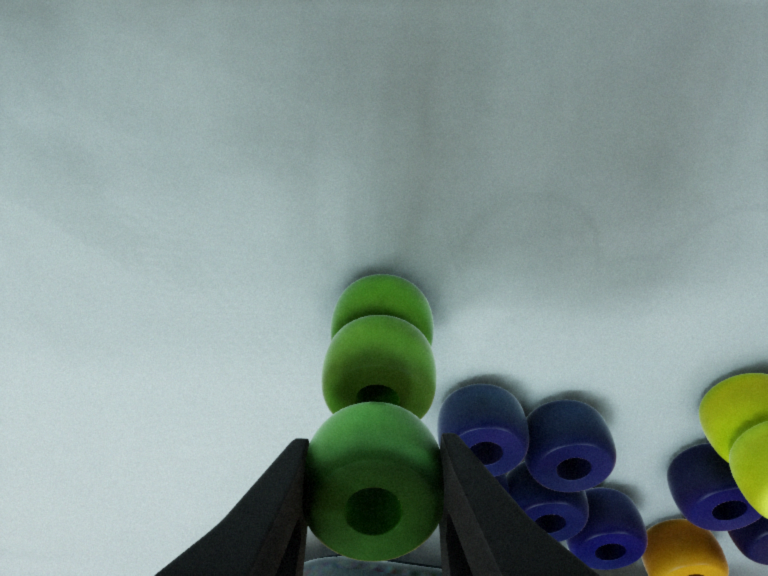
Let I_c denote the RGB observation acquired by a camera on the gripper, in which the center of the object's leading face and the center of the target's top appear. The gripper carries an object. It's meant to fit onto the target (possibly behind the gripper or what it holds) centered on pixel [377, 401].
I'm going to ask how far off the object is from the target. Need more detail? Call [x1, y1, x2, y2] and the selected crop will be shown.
[250, 266, 560, 576]
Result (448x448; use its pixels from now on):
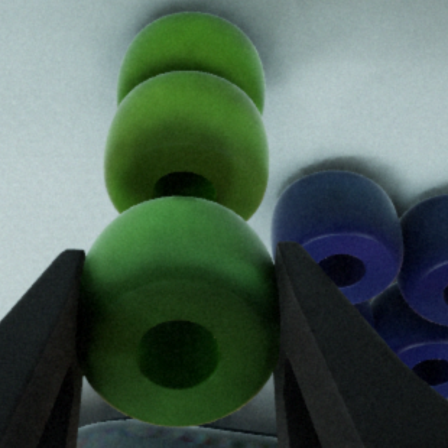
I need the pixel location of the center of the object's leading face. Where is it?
(178, 267)
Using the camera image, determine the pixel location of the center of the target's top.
(184, 195)
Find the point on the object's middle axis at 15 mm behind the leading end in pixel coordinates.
(178, 336)
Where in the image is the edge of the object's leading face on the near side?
(182, 190)
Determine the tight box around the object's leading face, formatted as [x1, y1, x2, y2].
[91, 191, 264, 337]
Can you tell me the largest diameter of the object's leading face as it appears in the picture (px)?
173 px
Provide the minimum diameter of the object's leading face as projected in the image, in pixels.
147 px
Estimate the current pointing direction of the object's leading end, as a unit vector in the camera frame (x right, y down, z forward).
[-0.02, -0.32, 0.95]
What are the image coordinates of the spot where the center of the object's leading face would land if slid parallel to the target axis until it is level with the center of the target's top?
(183, 196)
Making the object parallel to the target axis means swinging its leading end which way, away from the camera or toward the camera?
toward
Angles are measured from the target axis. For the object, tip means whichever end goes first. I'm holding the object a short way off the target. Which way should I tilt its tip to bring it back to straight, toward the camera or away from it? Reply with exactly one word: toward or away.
toward
